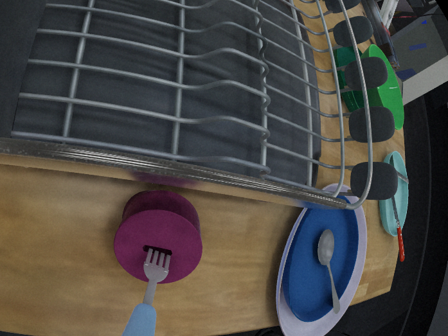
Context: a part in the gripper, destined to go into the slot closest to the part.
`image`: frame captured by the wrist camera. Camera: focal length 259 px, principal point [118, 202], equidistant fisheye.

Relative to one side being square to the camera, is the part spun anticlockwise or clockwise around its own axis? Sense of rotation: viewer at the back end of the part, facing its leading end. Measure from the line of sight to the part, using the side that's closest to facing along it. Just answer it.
clockwise

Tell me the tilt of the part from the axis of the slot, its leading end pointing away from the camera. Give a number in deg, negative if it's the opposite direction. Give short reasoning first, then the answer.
If it were straight, the part would be seen about 35° from end-on
It's seen about 38° from end-on
Its back end leans 38 - 35 = 3° further from the camera, so its leading end points nearer to the camera
=> -3

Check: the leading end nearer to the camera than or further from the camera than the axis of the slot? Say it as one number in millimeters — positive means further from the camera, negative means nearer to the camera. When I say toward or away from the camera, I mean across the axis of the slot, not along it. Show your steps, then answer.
Leading end at [159, 252], slot at [157, 250]
Gap along the axis ≈ 0.8 mm
Pushed straight in, it lands at [159, 251]
Its miss has a component of 0.6 px further from the camera
Scale that way ≈ 1.07 px/mm
Offset = 0.6 / 1.07 = 0.6 mm
=> 0.6

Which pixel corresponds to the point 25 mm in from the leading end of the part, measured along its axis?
[154, 274]

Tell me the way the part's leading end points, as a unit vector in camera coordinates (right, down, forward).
[0.26, -0.44, 0.86]

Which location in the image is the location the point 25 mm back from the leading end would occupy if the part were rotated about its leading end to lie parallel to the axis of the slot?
[156, 272]

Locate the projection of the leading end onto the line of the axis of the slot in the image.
[157, 251]
